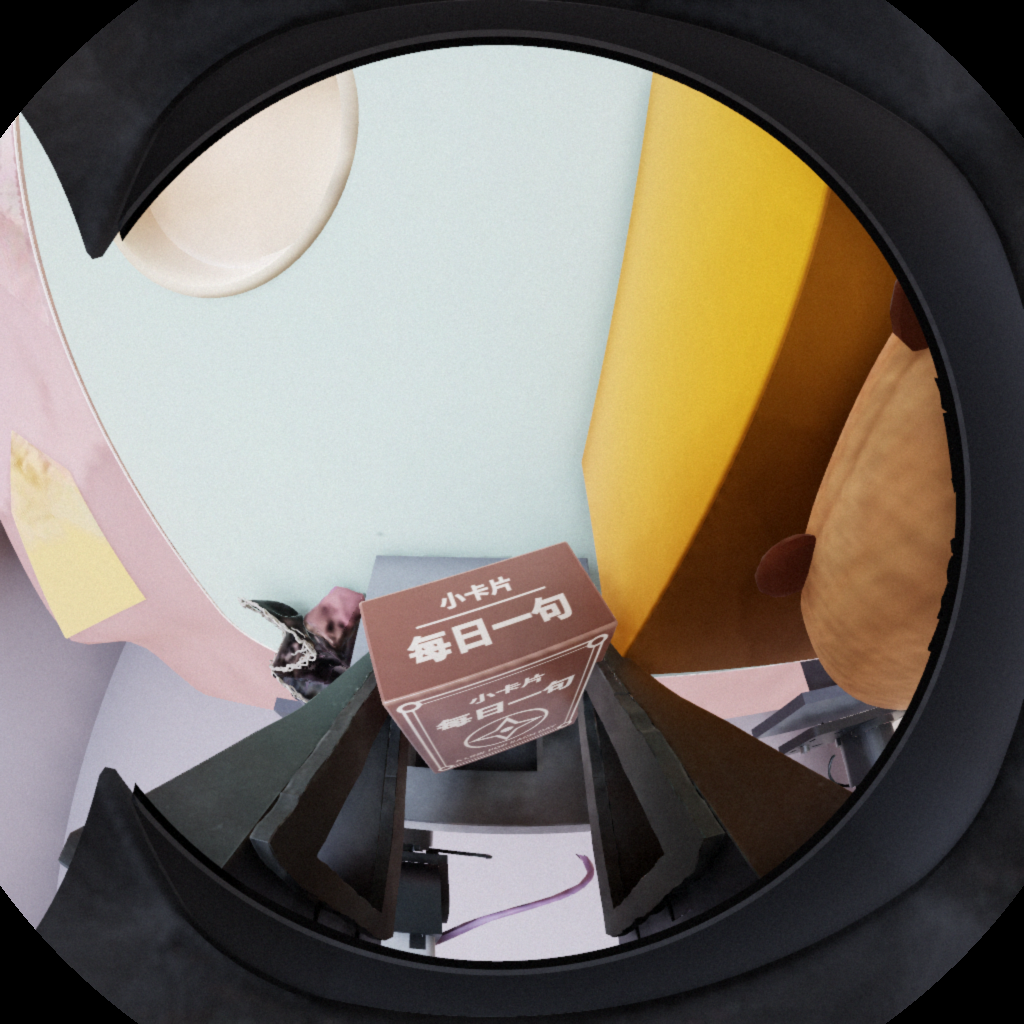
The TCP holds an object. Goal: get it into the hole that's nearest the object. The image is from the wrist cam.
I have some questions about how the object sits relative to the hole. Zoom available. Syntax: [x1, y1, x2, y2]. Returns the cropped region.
[330, 540, 650, 860]
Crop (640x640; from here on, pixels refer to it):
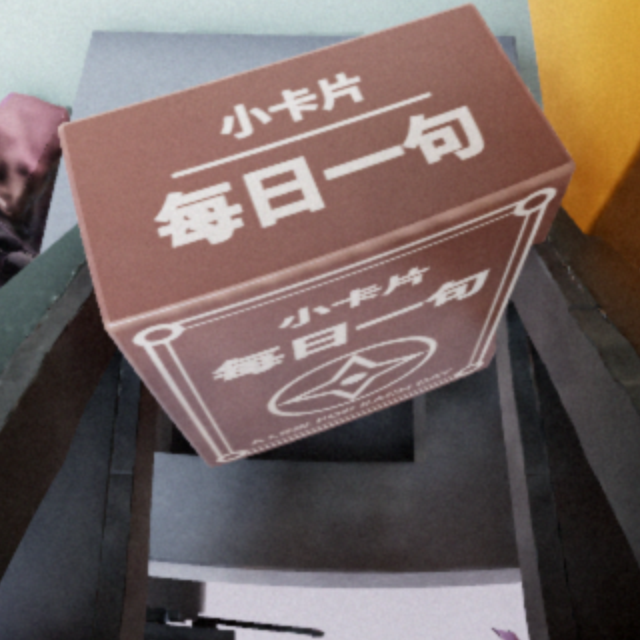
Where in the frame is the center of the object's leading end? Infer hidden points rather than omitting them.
(325, 356)
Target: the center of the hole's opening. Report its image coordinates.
(279, 386)
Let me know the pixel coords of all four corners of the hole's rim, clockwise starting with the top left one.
(147, 308), (422, 316), (426, 462), (129, 449)
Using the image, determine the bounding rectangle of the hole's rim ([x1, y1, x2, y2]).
[129, 308, 426, 462]
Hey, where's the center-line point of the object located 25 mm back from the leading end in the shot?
(320, 288)
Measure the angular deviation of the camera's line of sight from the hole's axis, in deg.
16.7
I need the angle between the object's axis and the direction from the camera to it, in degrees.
18.0
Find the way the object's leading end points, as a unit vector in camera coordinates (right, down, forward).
[-0.01, 0.71, 0.71]
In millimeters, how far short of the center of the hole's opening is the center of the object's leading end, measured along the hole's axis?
15 mm
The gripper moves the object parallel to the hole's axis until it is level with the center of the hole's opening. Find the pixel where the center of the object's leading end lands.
(328, 385)
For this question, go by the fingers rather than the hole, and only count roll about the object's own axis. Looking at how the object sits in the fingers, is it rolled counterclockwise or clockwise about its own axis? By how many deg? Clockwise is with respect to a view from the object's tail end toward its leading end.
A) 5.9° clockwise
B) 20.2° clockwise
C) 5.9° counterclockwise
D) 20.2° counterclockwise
D
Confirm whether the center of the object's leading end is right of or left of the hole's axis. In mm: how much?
7 mm right
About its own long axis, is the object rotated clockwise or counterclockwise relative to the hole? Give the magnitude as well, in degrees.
22.4° counterclockwise
